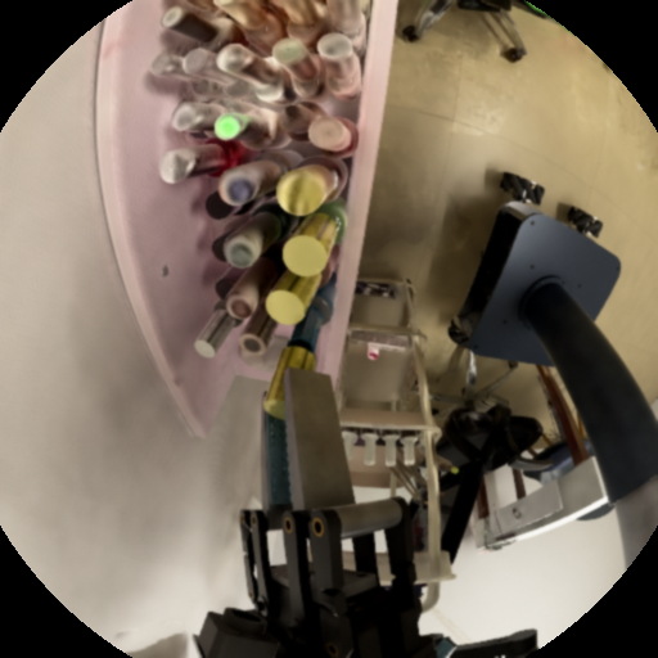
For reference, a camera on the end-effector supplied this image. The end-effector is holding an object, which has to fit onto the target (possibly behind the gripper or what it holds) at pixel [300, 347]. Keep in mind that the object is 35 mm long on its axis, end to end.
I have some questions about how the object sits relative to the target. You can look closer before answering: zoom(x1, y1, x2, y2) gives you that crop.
zoom(220, 320, 360, 460)
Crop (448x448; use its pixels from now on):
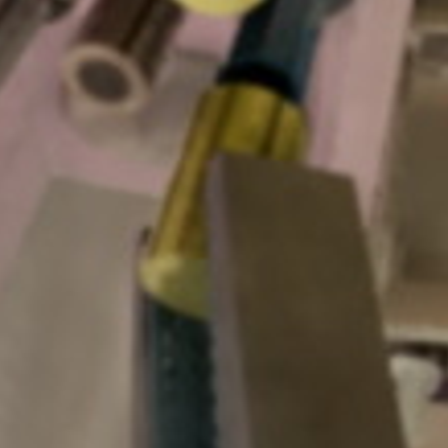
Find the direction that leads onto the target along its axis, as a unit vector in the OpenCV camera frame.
[0.13, -0.62, 0.77]
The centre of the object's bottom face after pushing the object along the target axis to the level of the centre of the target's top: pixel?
[254, 109]
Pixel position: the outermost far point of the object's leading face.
[239, 157]
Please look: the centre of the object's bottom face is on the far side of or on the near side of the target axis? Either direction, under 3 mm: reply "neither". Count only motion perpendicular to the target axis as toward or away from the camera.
Far side
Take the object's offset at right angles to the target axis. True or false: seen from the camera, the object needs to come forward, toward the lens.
True
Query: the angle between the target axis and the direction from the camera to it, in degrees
45 degrees
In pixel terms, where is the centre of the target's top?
[258, 89]
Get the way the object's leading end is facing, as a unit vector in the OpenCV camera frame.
[0.13, -0.66, 0.73]
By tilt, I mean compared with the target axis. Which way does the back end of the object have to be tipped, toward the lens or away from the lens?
Toward the lens
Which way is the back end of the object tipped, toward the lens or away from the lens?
Away from the lens
